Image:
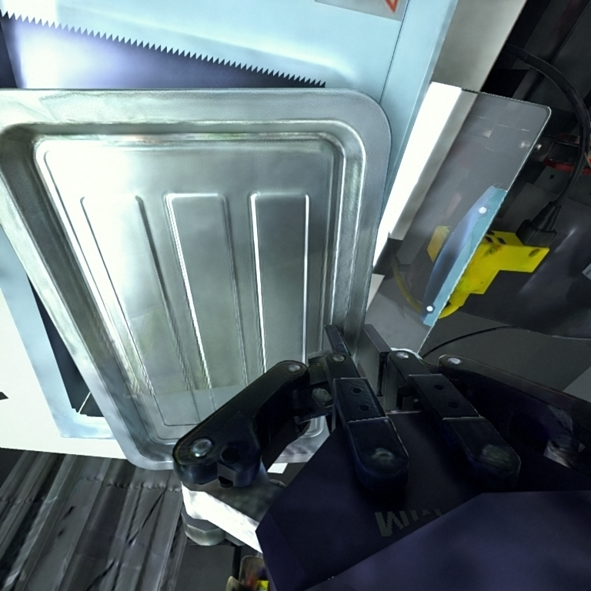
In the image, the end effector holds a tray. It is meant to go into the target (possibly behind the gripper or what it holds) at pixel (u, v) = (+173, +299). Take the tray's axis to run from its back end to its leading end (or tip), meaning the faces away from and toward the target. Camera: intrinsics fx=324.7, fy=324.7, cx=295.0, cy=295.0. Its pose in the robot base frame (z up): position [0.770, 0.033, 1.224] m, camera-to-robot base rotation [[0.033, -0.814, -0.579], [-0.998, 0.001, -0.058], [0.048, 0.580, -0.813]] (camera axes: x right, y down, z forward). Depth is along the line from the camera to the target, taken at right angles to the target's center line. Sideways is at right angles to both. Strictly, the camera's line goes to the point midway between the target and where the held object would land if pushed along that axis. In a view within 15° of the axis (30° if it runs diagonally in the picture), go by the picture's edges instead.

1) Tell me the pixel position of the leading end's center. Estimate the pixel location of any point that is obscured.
[221, 333]
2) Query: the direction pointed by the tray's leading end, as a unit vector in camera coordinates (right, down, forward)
[-0.06, -0.56, 0.82]
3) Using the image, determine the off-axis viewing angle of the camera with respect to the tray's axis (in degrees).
42
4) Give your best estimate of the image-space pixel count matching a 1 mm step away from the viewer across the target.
1.5
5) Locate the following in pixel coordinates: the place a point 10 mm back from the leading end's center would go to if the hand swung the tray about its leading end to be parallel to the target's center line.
[219, 346]
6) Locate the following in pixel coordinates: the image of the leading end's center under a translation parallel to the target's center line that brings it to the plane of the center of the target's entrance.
[222, 327]
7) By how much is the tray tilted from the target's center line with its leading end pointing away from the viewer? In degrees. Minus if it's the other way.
1
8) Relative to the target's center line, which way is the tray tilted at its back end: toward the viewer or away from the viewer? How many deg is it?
1° toward
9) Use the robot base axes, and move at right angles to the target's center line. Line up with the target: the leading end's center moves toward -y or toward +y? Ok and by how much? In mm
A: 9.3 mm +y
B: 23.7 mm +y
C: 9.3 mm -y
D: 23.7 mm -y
B
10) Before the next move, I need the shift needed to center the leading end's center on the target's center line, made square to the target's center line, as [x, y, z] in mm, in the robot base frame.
[19.9, 23.7, 0.0]
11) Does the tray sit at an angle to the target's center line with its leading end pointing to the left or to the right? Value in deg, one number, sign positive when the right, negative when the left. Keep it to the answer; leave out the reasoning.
0
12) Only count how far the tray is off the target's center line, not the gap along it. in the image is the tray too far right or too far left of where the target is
too far right
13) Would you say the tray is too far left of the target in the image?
No
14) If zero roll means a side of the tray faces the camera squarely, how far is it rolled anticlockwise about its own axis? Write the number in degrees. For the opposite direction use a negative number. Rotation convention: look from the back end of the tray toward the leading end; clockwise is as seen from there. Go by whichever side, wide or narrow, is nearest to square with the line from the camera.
15
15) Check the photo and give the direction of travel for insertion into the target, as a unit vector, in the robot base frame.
[0.00, 0.00, -1.00]
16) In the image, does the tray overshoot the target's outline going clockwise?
No.
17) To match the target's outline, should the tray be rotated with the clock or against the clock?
with
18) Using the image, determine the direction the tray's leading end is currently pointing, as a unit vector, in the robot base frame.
[-0.02, 0.01, -1.00]
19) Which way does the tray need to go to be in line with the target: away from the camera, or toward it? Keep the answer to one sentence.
It needs to go toward the camera.
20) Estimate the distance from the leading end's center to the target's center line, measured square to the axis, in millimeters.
30.9
